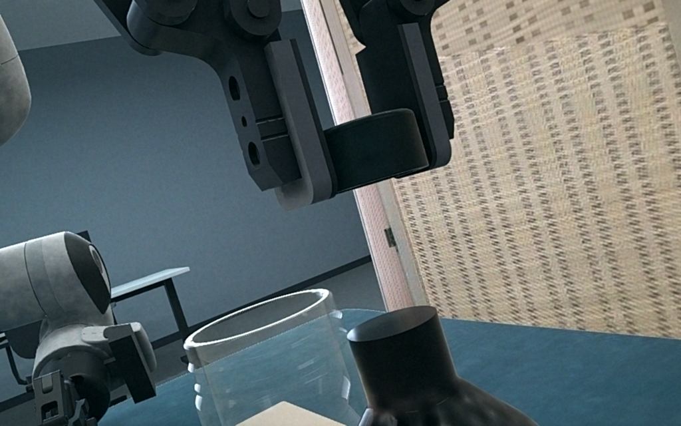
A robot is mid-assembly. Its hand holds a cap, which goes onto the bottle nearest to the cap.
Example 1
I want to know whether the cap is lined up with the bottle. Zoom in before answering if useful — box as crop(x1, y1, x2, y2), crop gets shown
crop(240, 70, 550, 380)
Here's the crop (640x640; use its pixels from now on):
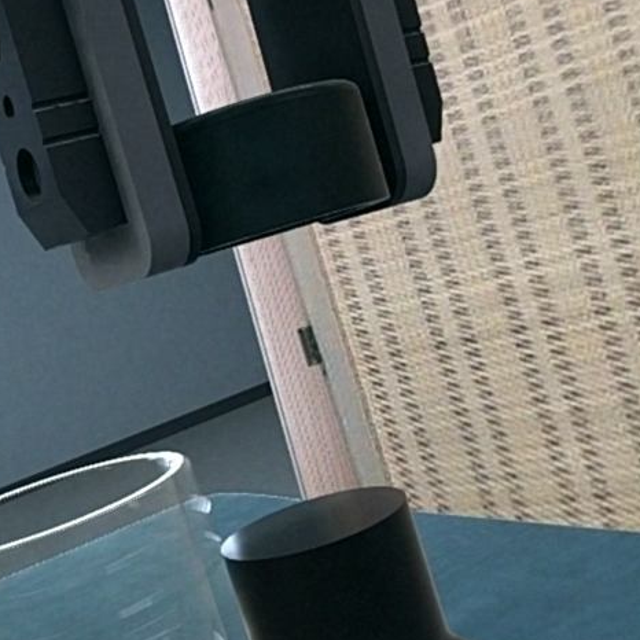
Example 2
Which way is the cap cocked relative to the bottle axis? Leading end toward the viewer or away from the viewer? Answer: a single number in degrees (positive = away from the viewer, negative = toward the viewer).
-2
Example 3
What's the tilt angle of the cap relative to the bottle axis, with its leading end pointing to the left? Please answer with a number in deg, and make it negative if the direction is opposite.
+1
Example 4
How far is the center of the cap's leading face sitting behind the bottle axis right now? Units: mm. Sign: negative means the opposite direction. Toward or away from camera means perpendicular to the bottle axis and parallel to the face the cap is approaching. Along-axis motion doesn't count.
+1.0
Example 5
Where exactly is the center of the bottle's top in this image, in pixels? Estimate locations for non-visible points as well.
(312, 521)
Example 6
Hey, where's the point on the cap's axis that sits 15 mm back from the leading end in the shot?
(239, 116)
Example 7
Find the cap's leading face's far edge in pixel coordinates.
(272, 236)
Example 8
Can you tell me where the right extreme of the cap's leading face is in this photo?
(390, 198)
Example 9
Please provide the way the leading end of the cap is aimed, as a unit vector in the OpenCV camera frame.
[0.29, 0.96, 0.01]
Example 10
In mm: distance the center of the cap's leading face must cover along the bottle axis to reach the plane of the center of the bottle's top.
35.6 mm
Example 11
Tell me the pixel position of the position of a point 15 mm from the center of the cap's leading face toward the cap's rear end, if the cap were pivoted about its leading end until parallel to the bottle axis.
(237, 116)
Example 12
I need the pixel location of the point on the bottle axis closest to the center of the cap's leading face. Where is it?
(225, 248)
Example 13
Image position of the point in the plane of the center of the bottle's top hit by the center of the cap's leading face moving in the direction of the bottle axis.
(360, 504)
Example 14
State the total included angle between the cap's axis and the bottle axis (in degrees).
2 deg
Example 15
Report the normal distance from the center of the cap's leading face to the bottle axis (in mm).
6.4 mm
